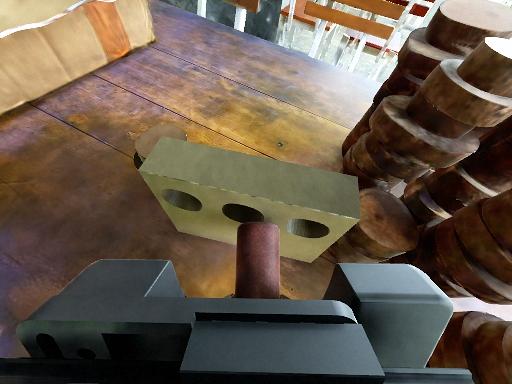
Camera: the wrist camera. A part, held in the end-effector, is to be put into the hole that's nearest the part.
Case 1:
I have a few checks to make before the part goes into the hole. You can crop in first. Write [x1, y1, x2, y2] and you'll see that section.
[190, 160, 350, 320]
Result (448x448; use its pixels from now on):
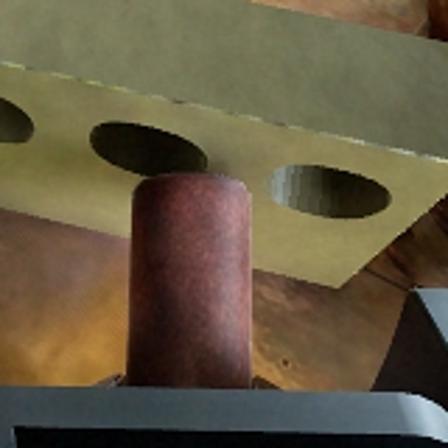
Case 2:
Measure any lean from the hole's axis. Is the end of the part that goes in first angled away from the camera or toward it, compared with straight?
toward
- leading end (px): (191, 180)
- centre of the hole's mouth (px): (148, 153)
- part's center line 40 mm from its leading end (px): (188, 336)
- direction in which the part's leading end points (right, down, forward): [0.02, -0.93, 0.36]
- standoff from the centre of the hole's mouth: 5.5 mm
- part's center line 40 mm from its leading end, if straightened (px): (156, 329)
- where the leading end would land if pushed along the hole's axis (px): (195, 163)
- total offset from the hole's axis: 13.8 mm
